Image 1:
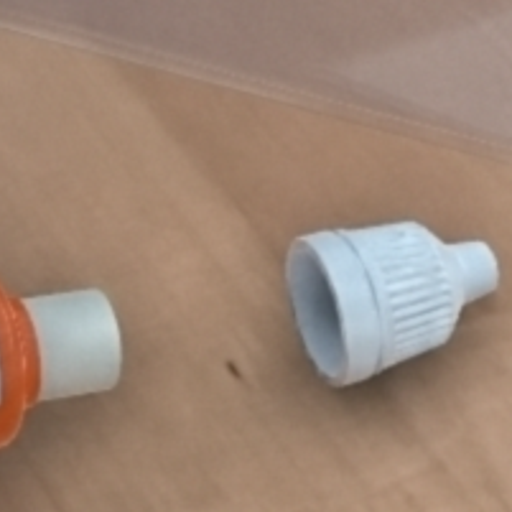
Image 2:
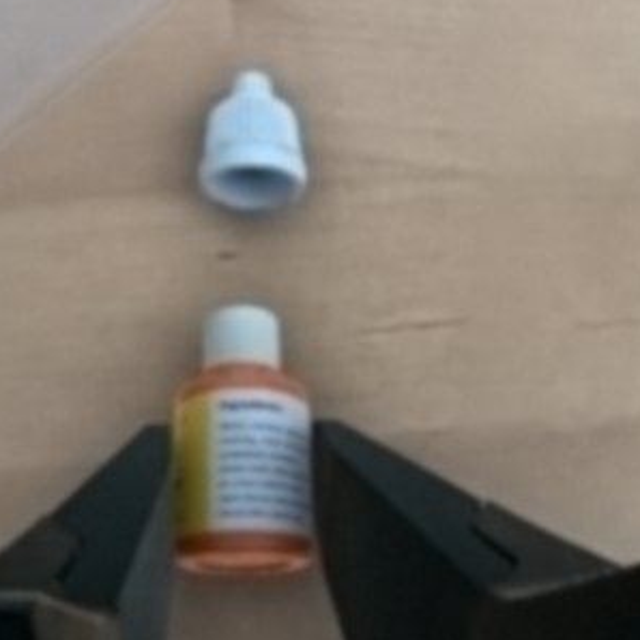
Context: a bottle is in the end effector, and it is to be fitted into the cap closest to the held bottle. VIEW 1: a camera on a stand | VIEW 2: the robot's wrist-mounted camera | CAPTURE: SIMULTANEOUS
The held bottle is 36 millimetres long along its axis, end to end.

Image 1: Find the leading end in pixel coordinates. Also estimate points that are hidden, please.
(100, 339)

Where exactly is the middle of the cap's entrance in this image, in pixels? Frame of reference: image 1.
(316, 313)

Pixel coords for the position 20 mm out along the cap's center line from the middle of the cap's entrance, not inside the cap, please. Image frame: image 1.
(145, 360)

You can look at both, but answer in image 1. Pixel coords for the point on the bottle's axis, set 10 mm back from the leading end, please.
(10, 353)

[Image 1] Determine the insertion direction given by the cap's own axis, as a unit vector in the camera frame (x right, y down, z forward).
[0.89, -0.26, 0.37]

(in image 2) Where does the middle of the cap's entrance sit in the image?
(252, 188)

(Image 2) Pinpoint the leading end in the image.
(240, 323)

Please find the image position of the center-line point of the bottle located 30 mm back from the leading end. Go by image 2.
(242, 520)

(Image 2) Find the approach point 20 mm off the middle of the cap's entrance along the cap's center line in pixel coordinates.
(252, 303)

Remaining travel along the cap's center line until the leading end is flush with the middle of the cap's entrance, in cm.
2.42 cm

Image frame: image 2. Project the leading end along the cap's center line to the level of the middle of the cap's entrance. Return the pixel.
(242, 179)

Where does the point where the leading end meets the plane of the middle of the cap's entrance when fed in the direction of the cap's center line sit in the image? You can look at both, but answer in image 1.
(310, 282)

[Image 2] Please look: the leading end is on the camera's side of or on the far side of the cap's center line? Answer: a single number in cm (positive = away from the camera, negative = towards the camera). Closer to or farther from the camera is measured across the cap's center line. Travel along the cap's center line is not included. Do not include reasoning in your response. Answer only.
-0.32

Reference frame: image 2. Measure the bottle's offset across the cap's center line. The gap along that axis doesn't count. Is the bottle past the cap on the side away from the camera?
No

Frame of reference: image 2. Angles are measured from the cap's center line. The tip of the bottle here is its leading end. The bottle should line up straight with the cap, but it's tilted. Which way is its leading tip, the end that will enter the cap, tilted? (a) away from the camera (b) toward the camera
a
